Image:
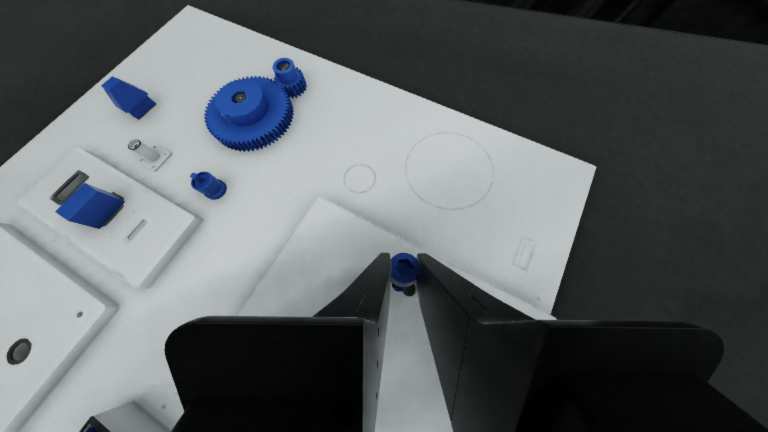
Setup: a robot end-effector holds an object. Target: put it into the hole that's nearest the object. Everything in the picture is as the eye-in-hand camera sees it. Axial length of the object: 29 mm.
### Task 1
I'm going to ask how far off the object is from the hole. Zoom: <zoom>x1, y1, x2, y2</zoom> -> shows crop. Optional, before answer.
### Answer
<zoom>350, 240, 450, 340</zoom>
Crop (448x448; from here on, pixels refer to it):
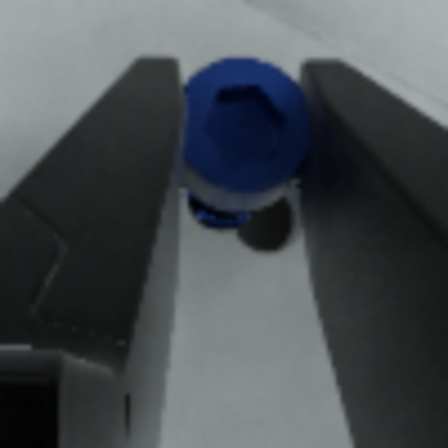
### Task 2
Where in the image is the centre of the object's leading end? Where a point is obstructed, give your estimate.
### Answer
x=220, y=193
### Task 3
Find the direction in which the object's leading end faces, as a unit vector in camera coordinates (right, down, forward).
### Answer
[-0.02, 0.47, 0.88]
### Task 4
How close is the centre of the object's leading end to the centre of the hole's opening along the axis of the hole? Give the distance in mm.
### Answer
Hard to tell from nearly end-on: probably 0 to 13 mm. A side view would settle it.
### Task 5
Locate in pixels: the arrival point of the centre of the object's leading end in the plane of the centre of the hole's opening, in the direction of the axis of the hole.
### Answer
x=218, y=199
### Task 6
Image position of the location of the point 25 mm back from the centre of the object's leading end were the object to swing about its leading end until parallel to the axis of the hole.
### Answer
x=228, y=173
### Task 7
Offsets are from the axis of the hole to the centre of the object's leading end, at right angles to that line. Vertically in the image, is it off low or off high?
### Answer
High
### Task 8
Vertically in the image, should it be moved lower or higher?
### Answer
Lower
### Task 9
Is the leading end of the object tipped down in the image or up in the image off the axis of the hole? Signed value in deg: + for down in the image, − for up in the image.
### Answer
9
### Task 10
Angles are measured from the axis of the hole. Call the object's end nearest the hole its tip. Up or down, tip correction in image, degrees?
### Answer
Up 9°
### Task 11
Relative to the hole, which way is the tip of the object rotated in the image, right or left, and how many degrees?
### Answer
Left, 3 degrees
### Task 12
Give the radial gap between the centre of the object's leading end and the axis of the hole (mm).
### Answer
6 mm
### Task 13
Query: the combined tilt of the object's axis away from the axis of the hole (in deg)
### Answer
9°
